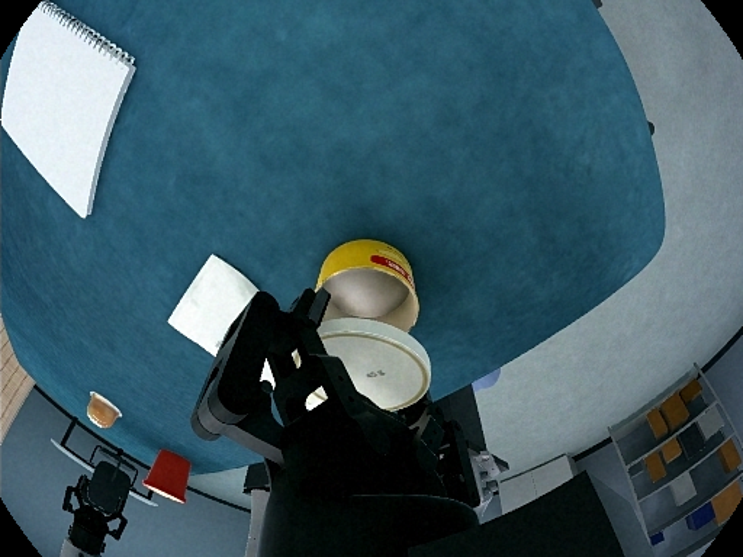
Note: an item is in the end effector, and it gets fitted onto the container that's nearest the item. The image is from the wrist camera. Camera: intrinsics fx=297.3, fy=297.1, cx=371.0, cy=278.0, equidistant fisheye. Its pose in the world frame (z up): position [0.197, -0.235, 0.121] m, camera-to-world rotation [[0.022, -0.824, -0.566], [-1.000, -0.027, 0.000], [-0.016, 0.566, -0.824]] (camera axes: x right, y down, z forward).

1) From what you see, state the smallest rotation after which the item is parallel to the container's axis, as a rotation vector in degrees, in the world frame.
[6, 2, 0]
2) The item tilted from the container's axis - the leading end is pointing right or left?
Right
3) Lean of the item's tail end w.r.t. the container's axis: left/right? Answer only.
Left
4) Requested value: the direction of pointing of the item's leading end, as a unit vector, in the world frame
[0.03, -0.10, -0.99]
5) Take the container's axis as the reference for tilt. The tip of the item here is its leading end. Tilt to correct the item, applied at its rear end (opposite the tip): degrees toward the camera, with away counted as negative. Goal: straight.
1.9°
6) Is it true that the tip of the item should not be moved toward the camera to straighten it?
Yes
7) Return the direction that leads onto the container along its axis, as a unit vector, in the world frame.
[0.00, 0.00, -1.00]
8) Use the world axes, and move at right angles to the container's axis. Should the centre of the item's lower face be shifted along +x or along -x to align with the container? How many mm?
+x, 1 mm
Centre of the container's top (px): [364, 312]
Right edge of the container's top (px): [418, 315]
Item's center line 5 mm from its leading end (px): [360, 374]
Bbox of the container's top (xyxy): [311, 266, 419, 348]
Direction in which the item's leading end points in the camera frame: [0.11, -0.58, 0.80]
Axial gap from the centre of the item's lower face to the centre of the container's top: 45 mm
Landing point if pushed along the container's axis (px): [364, 314]
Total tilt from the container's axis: 5.9°
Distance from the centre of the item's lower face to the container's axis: 1 mm
